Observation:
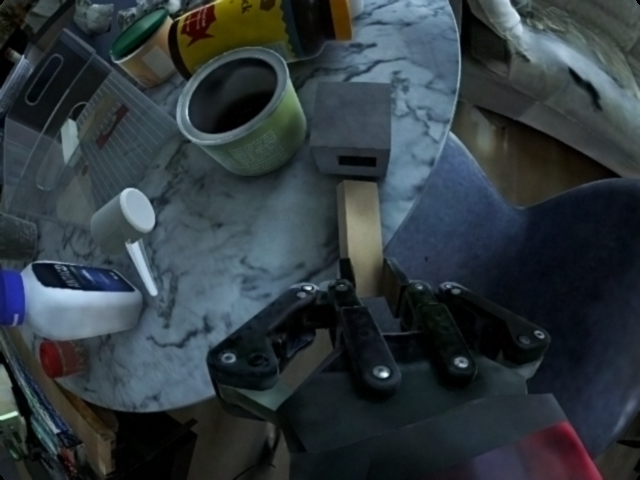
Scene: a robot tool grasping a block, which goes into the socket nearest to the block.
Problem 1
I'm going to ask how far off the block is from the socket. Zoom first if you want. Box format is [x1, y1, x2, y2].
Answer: [200, 90, 430, 320]
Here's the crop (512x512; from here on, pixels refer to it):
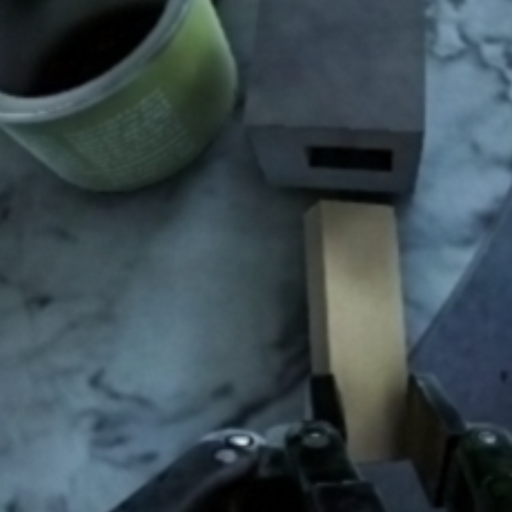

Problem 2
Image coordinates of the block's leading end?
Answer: [348, 209]

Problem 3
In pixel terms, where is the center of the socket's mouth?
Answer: [349, 158]

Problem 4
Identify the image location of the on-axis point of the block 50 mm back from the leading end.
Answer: [359, 374]

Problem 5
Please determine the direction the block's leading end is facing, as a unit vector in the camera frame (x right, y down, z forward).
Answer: [-0.04, -0.99, 0.13]

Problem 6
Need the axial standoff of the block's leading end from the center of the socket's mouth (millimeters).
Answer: 13.6 mm

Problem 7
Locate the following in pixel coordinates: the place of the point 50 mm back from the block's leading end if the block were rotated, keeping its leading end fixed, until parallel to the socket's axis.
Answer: [335, 374]

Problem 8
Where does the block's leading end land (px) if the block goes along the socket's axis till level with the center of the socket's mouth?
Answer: [351, 169]

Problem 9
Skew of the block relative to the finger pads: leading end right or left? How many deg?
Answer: Left, 3.3 deg

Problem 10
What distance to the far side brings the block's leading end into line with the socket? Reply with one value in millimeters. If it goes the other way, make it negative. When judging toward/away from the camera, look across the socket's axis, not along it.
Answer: -7.8

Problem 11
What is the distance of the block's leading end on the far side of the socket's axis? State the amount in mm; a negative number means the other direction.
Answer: 7.8

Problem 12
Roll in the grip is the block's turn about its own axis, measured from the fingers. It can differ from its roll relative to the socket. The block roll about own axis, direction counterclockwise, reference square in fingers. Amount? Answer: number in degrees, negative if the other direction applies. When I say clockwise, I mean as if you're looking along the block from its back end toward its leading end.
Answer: -14.8

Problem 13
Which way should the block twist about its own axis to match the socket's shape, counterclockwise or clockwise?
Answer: Counterclockwise

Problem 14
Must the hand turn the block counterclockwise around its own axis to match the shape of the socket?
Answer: Yes
